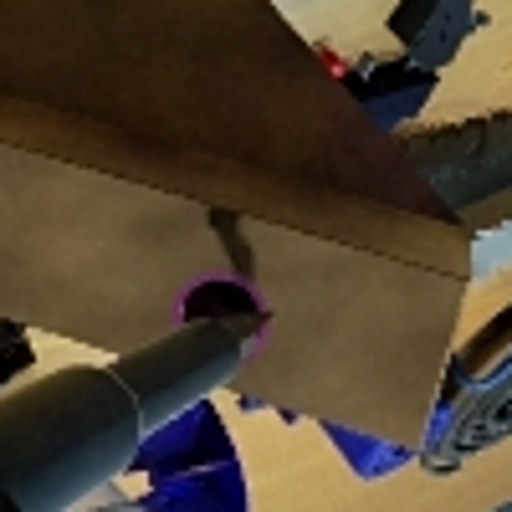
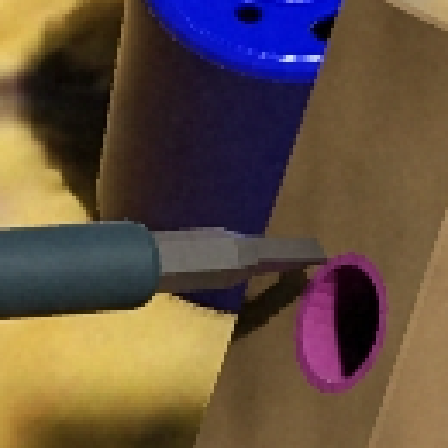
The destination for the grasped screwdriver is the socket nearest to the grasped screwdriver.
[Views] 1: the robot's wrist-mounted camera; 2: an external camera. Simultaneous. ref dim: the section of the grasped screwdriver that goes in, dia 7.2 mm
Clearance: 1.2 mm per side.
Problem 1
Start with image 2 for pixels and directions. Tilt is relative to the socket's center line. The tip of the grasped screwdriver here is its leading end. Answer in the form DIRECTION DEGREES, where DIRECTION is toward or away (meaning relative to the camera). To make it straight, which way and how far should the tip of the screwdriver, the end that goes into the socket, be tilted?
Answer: away 4
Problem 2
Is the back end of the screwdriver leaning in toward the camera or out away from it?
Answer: away
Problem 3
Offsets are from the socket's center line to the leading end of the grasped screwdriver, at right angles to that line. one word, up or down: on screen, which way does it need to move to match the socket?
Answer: down
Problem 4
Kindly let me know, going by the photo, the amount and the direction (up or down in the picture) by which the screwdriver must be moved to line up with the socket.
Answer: Down, 5 mm
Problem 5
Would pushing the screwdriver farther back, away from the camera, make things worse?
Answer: Yes
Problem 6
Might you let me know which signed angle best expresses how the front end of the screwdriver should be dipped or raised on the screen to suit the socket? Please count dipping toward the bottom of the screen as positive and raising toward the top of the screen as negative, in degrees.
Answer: +14°
